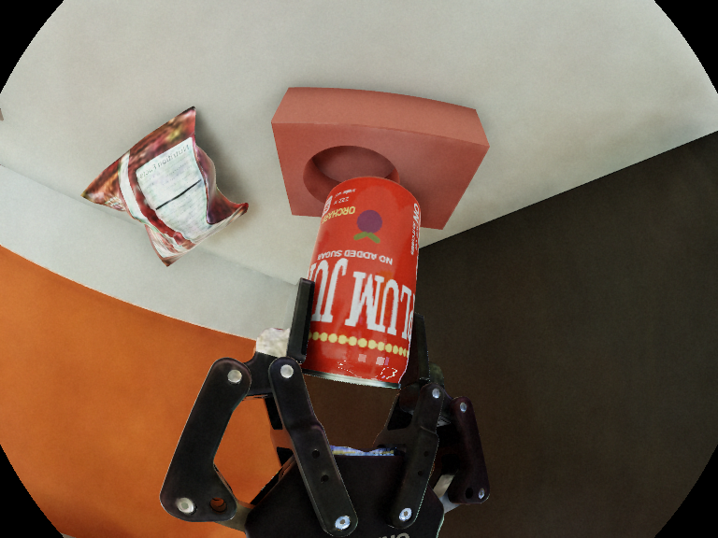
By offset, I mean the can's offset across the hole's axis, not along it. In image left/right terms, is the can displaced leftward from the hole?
No
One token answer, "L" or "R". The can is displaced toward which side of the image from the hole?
R
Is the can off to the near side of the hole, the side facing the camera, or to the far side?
far
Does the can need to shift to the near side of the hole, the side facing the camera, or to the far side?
near
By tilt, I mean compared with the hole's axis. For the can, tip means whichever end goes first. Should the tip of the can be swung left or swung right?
It should be swung left.
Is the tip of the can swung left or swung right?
It's swung right.
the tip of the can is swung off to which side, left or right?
right
